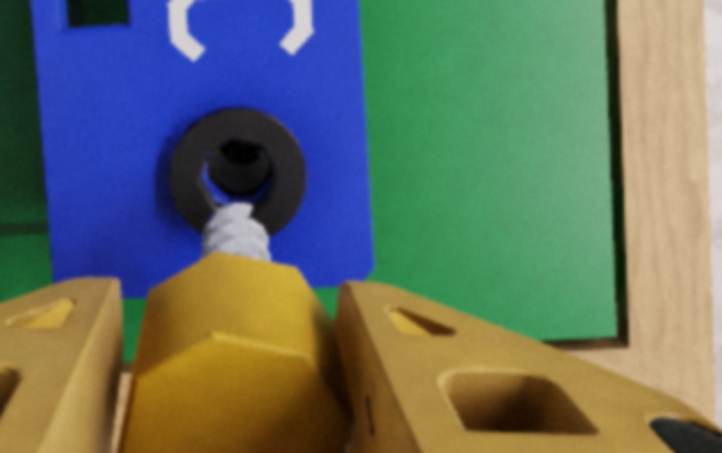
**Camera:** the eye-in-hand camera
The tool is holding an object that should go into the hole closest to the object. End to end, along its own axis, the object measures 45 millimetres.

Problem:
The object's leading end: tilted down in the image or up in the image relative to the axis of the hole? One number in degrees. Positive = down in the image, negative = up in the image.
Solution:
-12

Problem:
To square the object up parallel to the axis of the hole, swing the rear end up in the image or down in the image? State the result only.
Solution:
Up

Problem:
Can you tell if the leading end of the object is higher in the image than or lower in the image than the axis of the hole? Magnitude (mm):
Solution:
6 mm lower

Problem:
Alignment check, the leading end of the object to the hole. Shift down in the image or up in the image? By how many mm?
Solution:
6 mm up
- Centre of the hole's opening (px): [237, 177]
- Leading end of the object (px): [235, 227]
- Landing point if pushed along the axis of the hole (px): [235, 211]
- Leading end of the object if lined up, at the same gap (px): [237, 191]
